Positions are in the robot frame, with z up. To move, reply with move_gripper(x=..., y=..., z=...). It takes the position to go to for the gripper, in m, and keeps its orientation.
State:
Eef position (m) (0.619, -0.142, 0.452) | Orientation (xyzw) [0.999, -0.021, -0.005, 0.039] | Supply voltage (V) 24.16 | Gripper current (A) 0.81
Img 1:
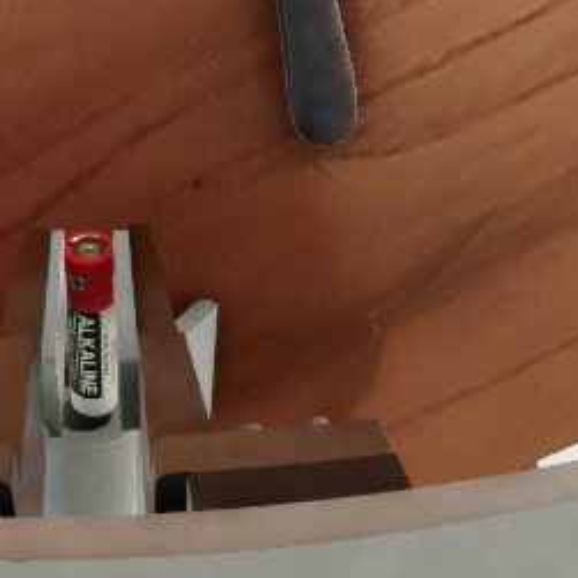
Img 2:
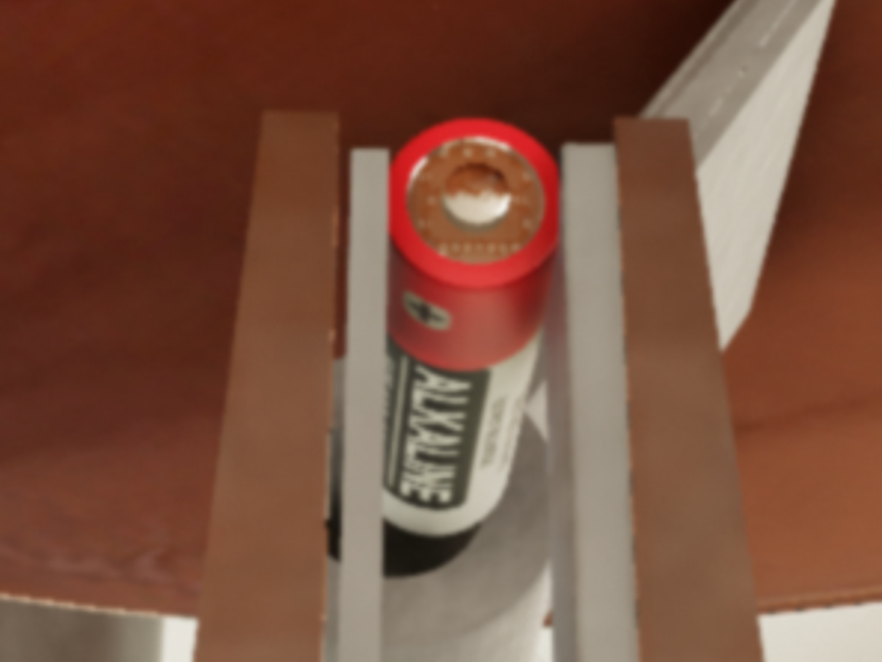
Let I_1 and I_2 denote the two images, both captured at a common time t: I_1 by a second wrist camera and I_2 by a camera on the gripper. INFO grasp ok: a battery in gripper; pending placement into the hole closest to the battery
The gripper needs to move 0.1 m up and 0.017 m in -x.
move_gripper(x=0.602, y=-0.142, z=0.552)
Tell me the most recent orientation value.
[0.999, -0.021, -0.005, 0.039]
